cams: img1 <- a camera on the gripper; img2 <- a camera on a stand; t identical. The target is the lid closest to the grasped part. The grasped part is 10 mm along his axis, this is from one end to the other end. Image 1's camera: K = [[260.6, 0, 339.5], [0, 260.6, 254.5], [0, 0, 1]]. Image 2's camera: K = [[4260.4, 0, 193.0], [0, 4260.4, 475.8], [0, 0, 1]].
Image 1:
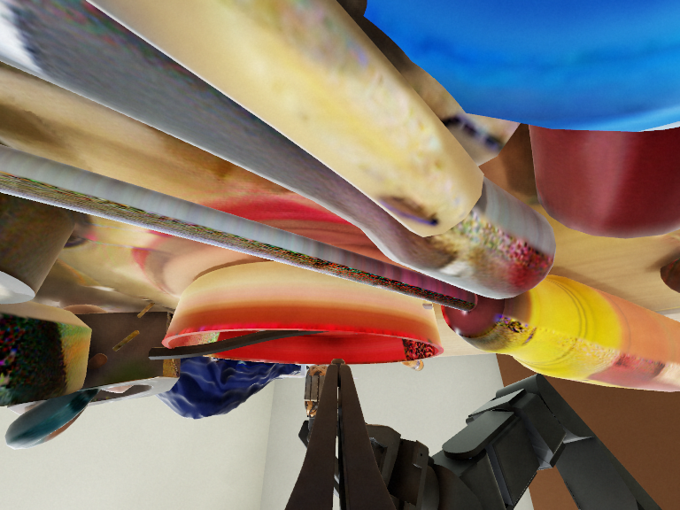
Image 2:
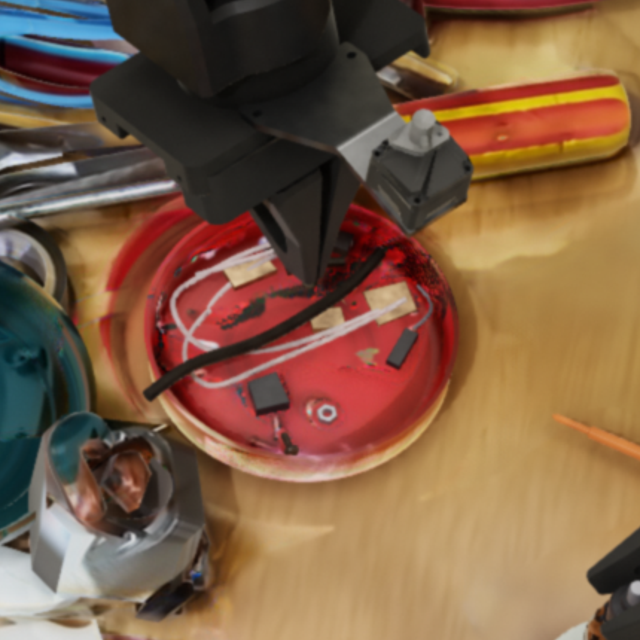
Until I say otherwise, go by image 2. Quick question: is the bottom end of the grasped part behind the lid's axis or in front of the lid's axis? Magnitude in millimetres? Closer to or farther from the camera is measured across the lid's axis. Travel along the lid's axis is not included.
behind, 16.1 mm
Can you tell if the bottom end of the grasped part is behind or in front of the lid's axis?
behind
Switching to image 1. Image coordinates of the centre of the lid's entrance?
(309, 353)
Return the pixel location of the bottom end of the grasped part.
(338, 358)
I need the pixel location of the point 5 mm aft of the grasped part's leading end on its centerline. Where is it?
(337, 372)
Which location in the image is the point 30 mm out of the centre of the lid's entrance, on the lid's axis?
(304, 435)
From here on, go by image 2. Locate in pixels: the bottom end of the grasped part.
(309, 284)
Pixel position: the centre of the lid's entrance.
(301, 326)
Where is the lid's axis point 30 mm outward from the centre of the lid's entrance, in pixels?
(304, 280)
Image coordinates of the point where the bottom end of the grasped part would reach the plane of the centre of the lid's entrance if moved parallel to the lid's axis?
(309, 289)
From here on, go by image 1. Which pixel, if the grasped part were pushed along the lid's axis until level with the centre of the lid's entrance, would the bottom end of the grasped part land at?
(338, 351)
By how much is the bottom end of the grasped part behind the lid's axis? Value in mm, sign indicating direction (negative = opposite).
-11.0
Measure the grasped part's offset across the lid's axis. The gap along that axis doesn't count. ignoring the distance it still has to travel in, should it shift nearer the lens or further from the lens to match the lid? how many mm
further from the lens, 11.0 mm
